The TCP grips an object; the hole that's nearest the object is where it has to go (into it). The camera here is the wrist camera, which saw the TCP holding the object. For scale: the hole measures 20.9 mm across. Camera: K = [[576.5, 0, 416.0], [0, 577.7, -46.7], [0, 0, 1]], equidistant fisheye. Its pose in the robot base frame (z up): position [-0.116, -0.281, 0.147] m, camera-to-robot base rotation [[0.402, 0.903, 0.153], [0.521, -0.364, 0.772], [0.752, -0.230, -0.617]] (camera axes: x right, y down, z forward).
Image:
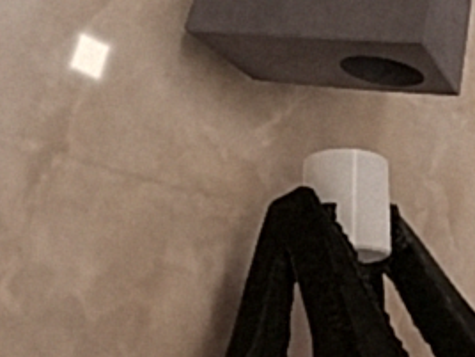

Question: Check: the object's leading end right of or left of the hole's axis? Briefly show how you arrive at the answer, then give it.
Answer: Leading end at (346, 164), hole at (381, 72)
Gap along the axis ≈ 23.5 mm
Pushed straight in, it lands at (364, 71)
Its miss has a component of 17.3 px left
Scale that way ≈ 4.12 px/mm
Offset = 17.3 / 4.12 = 4.2 mm
Final answer: Left
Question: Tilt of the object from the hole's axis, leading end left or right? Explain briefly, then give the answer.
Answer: Leading end at (346, 164)
10 mm back along its center line: (346, 205)
If it were straight, that would be at (338, 206)
The difference has a component of 8.0 px right
At about 4.44 px/mm, that's 8.0 / 4.44 = 1.8 mm
Its back end leans asin(1.8 / 10) = 10° that way, so its leading end points left
Final answer: Left
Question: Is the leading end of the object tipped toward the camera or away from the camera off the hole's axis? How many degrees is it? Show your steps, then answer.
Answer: If it were straight, the object would be seen about 82° from end-on
It's seen about 69° from end-on
Its back end leans 82 - 69 = 13° toward the camera, so its leading end points away from the camera
Final answer: Away, 13 degrees
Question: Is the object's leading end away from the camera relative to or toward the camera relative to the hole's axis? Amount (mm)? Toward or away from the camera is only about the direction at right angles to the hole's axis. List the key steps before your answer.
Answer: Leading end at (346, 164), hole at (381, 72)
Gap along the axis ≈ 23.5 mm
Pushed straight in, it lands at (364, 71)
Its miss has a component of 2.2 px away from the camera
Scale that way ≈ 1.26 px/mm
Offset = 2.2 / 1.26 = 1.7 mm
Final answer: Away, 1.7 mm
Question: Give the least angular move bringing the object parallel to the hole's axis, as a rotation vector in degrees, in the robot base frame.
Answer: [13, 10, 1]
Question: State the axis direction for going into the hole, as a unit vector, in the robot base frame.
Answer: [-0.63, 0.78, 0.00]
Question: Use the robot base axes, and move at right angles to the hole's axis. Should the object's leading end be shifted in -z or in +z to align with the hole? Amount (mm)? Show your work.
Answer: Move right ≈ 4.2 mm, along [0.58, 0.47, 0.67]
Move away from the camera ≈ -1.8 mm, along [0.52, 0.42, -0.74]
z: 4.2 × 0.67 + -1.8 × -0.74 = 4.1 mm
Final answer: +z, 4.1 mm
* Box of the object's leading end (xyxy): [304, 148, 387, 178]
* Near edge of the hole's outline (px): (385, 58)
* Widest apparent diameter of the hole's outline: 86 px
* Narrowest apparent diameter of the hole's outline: 27 px
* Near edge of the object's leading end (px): (346, 148)
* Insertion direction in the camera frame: [0.15, -0.85, 0.50]
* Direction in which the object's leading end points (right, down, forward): [-0.06, -0.75, 0.66]
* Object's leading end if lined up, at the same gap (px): (364, 166)
